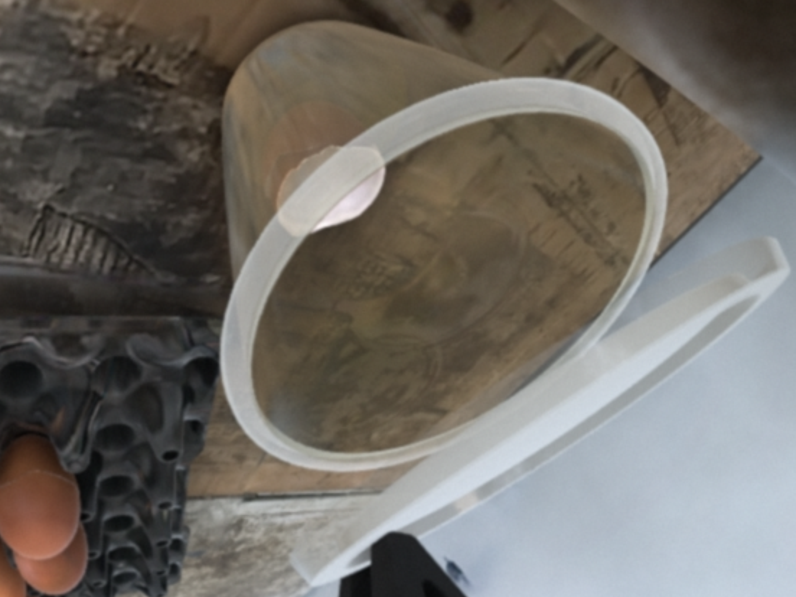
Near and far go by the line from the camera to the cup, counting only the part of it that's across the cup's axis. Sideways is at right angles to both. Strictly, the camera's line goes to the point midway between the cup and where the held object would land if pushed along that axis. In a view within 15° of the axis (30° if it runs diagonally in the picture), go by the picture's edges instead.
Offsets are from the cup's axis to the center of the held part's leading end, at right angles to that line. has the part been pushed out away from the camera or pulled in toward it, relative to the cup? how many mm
pushed out away from the camera, 4 mm
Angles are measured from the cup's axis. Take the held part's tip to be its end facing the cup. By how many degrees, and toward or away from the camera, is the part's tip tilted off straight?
12 degrees, toward the camera.
